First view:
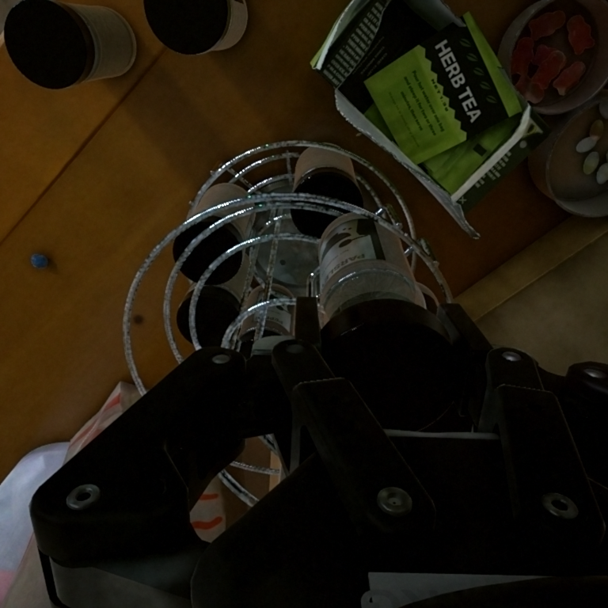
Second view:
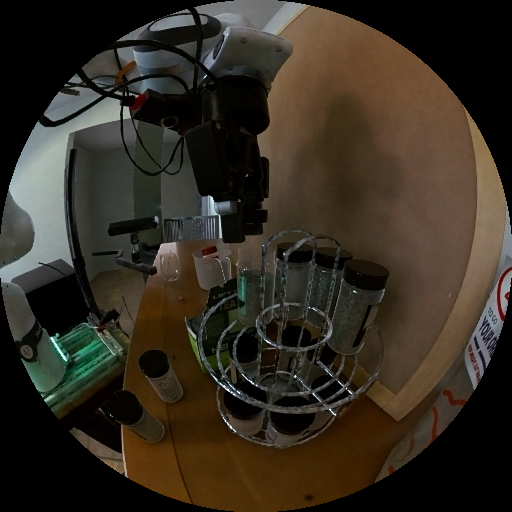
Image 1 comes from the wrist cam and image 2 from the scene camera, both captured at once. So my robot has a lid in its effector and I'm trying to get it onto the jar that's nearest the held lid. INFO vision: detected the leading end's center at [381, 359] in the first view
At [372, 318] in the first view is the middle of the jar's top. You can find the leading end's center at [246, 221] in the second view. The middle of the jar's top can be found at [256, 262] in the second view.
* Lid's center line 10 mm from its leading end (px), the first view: [385, 379]
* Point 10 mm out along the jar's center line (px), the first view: [375, 331]
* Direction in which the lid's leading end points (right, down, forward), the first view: [0.02, -0.49, 0.87]
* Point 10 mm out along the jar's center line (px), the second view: [256, 253]
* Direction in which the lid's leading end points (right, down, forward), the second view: [-0.03, 0.95, 0.30]
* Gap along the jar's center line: 44.6 mm
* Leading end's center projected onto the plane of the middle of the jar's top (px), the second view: [246, 261]
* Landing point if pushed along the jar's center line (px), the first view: [368, 294]
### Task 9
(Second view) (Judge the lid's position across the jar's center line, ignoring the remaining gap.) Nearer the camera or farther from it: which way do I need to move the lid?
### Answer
Nearer the camera.
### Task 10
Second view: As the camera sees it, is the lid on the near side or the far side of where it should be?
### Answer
the far side
